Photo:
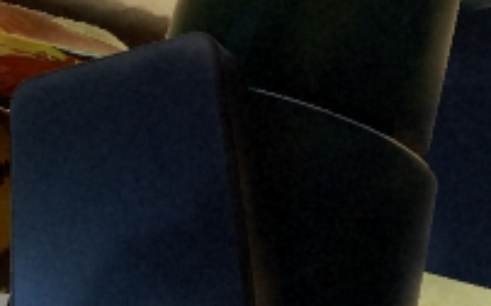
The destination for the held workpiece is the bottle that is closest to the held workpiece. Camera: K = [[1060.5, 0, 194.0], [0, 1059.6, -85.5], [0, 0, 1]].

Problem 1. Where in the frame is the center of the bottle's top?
(288, 115)
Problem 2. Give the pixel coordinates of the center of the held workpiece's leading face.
(256, 137)
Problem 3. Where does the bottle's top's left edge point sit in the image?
(152, 77)
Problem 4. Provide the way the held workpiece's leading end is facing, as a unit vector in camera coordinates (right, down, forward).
[0.27, -0.88, 0.40]
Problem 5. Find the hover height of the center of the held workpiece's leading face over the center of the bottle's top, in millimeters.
3 mm
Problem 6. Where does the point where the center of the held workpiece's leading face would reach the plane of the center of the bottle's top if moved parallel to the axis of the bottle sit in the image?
(263, 108)
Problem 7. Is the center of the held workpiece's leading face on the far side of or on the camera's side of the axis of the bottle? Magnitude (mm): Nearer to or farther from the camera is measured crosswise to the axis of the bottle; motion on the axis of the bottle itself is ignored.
0 mm
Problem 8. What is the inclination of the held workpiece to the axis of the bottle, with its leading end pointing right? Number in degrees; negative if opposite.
-0.7
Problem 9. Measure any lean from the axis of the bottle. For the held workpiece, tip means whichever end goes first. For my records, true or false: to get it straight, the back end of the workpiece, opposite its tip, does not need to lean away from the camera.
False
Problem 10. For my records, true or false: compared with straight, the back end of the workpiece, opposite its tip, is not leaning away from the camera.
True
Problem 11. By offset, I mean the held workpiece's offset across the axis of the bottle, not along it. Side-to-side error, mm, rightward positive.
-3 mm
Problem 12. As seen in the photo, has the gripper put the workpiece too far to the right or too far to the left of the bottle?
It has put it too far to the left.
